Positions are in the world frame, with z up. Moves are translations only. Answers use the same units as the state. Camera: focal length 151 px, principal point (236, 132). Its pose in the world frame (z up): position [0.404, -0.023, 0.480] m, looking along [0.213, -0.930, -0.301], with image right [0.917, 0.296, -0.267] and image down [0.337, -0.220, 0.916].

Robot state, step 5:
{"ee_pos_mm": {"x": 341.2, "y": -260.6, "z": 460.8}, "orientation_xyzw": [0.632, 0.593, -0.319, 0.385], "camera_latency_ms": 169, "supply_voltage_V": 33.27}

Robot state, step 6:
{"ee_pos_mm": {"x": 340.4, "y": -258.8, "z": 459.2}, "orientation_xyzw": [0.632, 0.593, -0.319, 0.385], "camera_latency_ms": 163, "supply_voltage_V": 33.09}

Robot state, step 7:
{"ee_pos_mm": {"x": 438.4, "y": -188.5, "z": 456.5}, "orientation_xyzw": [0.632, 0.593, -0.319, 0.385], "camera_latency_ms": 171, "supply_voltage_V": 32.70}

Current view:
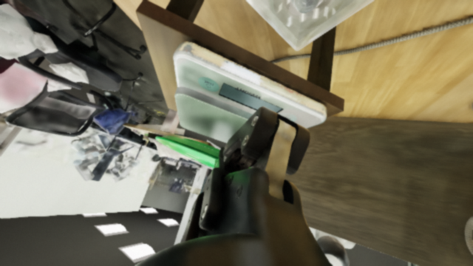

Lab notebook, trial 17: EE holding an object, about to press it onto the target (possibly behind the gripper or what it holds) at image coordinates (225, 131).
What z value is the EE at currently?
456.5 mm
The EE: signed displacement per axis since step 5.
{"x": 97.2, "y": 72.1, "z": -4.3}
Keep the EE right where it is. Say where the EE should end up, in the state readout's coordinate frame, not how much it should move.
{"x": 438.4, "y": -188.5, "z": 456.5}
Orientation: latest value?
[0.632, 0.593, -0.319, 0.385]
